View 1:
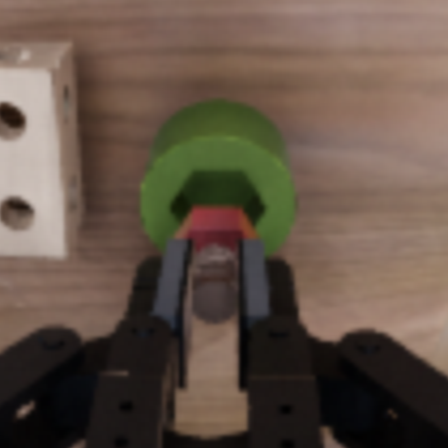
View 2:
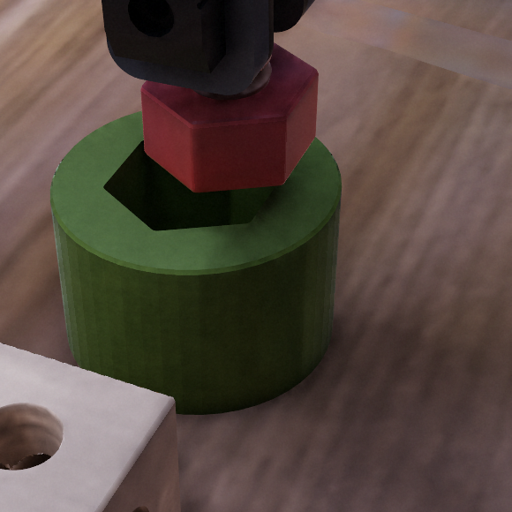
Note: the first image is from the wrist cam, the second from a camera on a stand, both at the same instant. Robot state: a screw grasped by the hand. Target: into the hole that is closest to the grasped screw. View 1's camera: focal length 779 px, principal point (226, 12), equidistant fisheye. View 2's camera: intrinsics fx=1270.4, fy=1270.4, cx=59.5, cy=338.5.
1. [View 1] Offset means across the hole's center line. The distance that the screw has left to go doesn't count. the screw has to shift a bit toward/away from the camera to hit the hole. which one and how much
toward, 6 mm
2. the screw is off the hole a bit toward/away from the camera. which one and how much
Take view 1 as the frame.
away, 6 mm
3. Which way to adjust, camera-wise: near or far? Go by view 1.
Near.
